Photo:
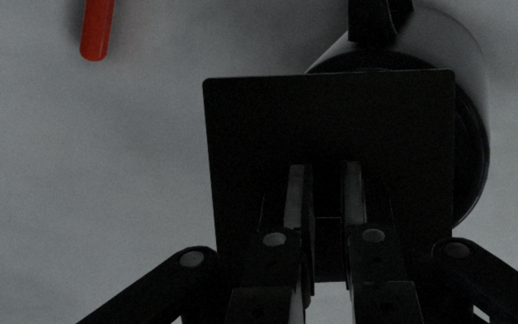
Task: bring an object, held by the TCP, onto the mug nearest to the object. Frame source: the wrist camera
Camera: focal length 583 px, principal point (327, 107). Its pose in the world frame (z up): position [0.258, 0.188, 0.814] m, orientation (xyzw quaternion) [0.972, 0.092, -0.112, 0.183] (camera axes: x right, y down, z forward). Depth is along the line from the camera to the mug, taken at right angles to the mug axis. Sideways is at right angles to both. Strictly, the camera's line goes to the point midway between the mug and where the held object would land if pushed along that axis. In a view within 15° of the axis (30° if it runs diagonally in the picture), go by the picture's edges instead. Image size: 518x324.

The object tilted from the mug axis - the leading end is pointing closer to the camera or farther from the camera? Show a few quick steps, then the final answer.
Leading end at (332, 189)
10 mm back along its center line: (333, 202)
If it were straight, that would be at (324, 204)
The difference has a component of 5.4 px closer to the camera
At about 2.76 px/mm, that's 5.4 / 2.76 = 2.0 mm
Its tail end leans asin(2.0 / 10) = 12° that way, so its leading end points farther from the camera
=> Farther
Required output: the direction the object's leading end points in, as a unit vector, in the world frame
[-0.25, -0.14, -0.96]
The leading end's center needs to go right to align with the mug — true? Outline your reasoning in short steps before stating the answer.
Leading end at (332, 189), mug at (376, 157)
Gap along the axis ≈ 35.6 mm
Pushed straight on, it lands at (355, 146)
Its miss has a component of 24.1 px left
Scale that way ≈ 2.64 px/mm
Offset = 24.1 / 2.64 = 9.1 mm
=> Yes
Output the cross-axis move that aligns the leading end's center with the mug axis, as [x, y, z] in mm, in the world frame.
[8.7, -2.6, 0.0]
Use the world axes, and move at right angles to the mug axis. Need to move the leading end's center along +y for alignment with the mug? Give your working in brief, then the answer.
Move right ≈ 9.1 mm, along [0.97, -0.23, 0.00]
Move farther from the camera ≈ 0.6 mm, along [-0.23, -0.97, 0.00]
y: 9.1 × -0.23 + 0.6 × -0.97 = -2.7 mm
=> No
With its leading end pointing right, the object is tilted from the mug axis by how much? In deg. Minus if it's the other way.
-12
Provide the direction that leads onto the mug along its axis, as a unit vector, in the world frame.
[0.00, 0.00, -1.00]
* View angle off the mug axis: 27°
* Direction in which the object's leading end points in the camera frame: [-0.02, -0.25, 0.97]
